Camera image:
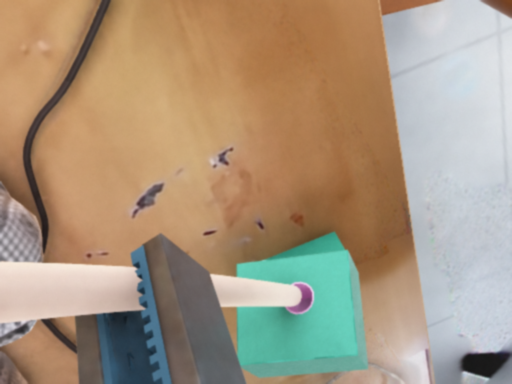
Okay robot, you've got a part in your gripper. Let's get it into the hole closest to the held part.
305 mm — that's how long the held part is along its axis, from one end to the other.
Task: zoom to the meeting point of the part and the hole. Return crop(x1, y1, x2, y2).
crop(230, 240, 330, 340)
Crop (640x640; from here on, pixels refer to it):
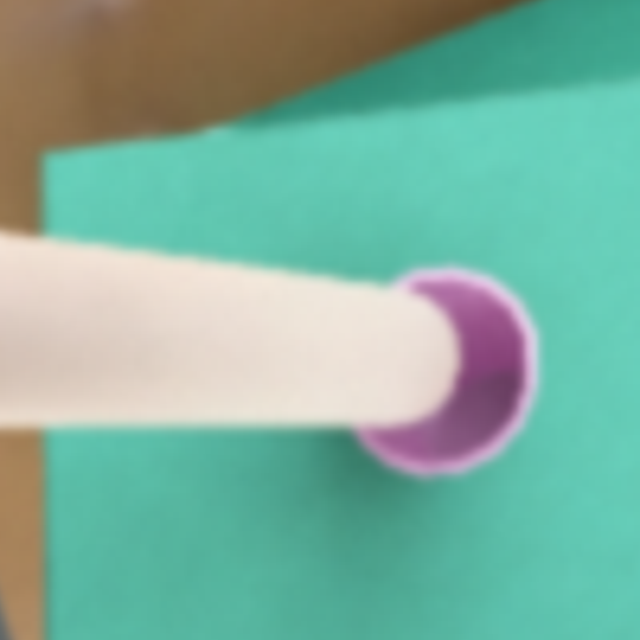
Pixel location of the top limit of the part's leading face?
[387, 287]
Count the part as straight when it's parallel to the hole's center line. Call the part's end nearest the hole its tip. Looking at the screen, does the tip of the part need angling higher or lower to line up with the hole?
Lower
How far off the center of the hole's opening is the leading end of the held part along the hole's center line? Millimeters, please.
4 mm
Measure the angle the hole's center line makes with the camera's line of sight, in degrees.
20.8
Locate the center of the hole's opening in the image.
[438, 370]
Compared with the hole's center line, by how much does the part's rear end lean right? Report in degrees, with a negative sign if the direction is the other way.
-1.0
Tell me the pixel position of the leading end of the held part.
[393, 356]
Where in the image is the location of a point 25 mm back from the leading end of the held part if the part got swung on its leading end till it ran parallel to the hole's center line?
[312, 262]
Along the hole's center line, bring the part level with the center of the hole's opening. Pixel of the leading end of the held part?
[405, 369]
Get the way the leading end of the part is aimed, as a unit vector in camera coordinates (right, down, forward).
[0.30, 0.15, 0.94]
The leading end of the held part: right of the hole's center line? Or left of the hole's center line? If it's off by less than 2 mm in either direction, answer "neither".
left
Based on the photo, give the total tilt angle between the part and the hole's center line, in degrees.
16.6
